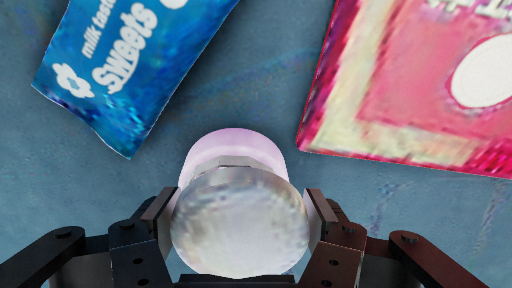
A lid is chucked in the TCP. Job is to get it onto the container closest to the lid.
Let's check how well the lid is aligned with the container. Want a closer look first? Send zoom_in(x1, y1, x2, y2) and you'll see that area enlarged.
zoom_in(140, 70, 350, 280)
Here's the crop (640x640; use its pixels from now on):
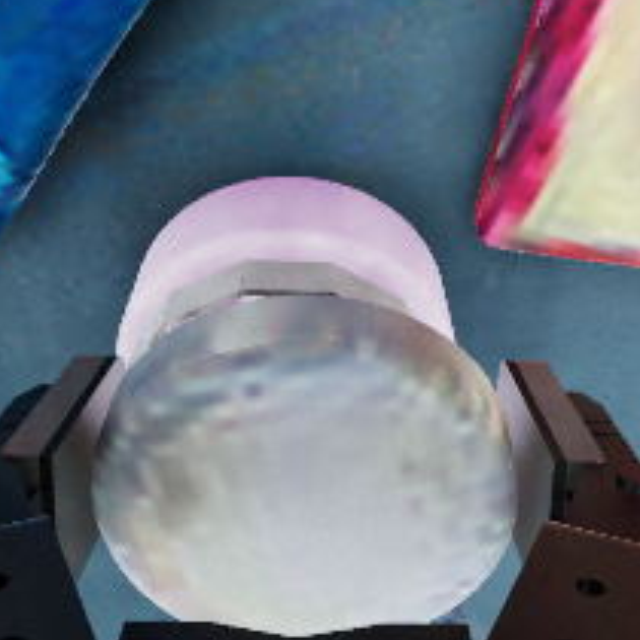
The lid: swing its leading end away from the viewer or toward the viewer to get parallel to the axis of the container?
Toward
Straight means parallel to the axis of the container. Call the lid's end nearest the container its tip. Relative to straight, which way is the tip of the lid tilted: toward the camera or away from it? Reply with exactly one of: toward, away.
away
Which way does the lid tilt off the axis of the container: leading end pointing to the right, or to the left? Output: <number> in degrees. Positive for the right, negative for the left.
0
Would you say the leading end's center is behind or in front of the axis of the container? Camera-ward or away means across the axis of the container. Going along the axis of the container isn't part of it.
In front
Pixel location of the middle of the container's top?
[283, 415]
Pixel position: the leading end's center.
[307, 461]
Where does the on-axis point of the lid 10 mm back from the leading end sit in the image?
[306, 513]
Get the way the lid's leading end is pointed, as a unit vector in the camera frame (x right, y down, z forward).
[-0.02, -0.50, 0.87]
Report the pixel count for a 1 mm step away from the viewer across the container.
4.3
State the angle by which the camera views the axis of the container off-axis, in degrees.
44 deg
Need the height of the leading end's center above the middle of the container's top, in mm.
19 mm
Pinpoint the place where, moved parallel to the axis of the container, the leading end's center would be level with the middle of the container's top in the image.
[310, 376]
